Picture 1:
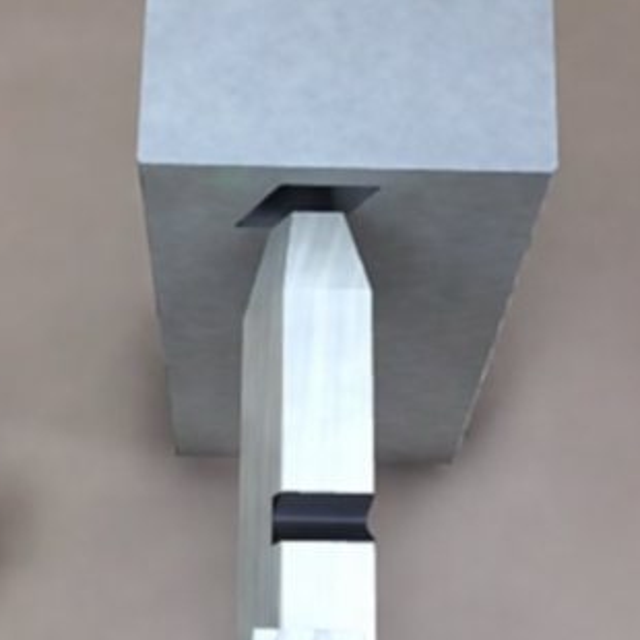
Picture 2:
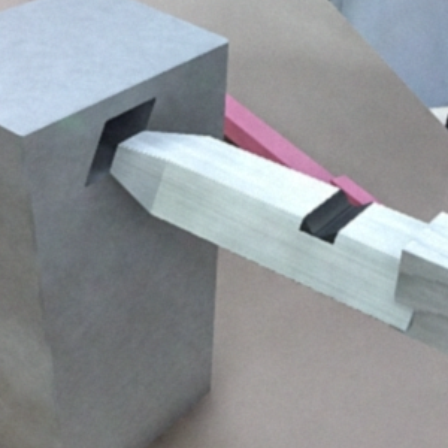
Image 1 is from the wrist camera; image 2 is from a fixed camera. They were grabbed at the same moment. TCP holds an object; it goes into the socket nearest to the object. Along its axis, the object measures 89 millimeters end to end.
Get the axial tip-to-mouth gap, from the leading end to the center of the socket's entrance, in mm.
0.9

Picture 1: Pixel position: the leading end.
(306, 220)

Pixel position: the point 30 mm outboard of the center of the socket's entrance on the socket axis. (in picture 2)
(262, 212)

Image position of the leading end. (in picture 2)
(125, 151)

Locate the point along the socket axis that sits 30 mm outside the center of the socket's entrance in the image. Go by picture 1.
(301, 435)

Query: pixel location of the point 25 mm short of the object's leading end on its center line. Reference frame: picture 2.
(243, 201)

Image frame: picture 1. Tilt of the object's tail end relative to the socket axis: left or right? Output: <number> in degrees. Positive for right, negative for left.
1

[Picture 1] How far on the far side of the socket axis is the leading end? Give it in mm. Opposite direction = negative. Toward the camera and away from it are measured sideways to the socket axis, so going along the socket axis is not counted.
1.5

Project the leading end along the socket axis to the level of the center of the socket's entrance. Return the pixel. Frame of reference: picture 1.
(306, 213)

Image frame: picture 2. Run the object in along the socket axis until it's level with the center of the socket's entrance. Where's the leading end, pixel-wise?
(121, 149)

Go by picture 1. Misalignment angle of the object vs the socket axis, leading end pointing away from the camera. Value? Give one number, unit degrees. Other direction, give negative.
3

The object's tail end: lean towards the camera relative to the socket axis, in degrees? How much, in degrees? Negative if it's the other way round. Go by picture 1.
3

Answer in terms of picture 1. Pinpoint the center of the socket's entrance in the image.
(306, 207)

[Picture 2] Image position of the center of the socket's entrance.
(120, 141)
